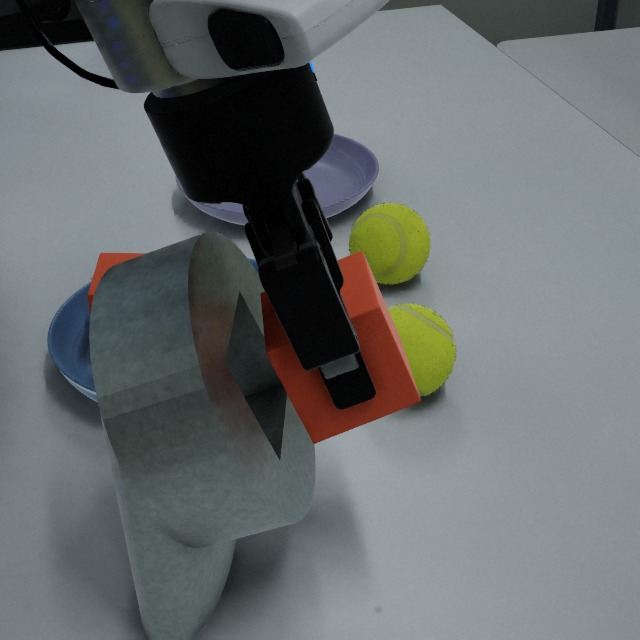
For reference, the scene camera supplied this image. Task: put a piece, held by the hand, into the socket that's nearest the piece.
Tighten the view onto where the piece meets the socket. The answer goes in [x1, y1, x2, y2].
[190, 210, 550, 570]
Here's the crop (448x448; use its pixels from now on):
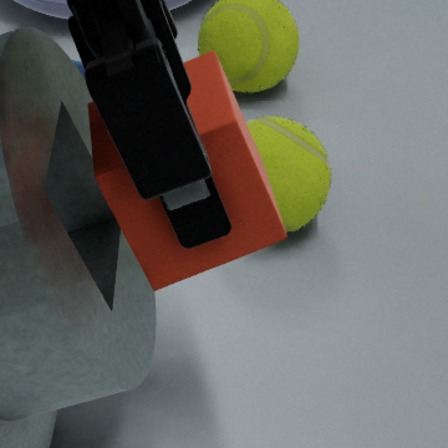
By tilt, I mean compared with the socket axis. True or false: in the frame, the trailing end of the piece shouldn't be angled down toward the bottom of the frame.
False
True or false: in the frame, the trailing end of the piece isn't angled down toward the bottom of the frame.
True
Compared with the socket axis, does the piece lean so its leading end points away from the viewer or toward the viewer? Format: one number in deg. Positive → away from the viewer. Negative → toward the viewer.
-7.0
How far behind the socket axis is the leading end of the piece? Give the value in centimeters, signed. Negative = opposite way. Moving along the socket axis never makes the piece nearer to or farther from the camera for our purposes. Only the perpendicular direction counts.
-0.1
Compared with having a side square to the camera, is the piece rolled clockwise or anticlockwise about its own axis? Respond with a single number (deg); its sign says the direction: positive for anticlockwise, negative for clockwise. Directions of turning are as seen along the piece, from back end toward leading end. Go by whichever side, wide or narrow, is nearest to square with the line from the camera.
31.4
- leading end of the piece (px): (119,195)
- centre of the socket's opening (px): (86,204)
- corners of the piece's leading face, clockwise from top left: (86,102), (141,210), (153,292), (93,178)
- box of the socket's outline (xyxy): [43, 100, 122, 312]
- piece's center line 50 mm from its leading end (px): (229,151)
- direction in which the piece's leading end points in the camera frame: [-0.92, 0.37, 0.11]
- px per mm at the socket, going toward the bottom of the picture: 2.4
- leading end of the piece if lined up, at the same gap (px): (119,193)
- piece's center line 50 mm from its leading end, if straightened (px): (231,160)
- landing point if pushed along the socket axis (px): (86,206)
